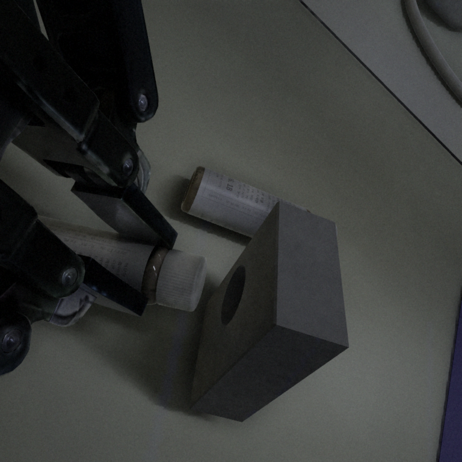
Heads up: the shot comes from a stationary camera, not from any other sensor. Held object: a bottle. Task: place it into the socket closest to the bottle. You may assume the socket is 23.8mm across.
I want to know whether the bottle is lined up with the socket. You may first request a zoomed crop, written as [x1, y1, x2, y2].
[30, 180, 260, 410]
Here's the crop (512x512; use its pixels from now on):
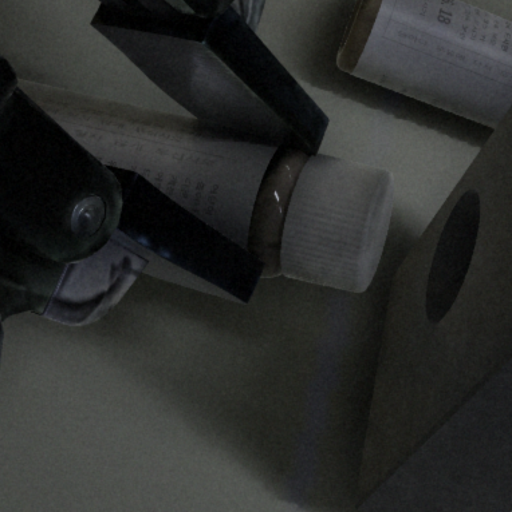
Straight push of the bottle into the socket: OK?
No. Tilt the bottle's tail end 5 deg toward the top of the picture and 19 deg toward the viewer, pivoting on its leading end. Then slide it straight in.
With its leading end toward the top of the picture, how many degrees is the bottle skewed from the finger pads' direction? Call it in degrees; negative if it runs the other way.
6
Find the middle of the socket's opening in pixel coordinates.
[451, 255]
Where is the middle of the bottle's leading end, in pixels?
[378, 232]
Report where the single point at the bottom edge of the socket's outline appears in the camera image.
[430, 323]
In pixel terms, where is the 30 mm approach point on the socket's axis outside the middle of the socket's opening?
[283, 201]
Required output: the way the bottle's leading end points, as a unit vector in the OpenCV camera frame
[0.97, 0.21, -0.11]
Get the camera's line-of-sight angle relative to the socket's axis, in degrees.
75
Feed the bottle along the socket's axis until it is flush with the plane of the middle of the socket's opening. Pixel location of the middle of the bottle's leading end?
[451, 255]
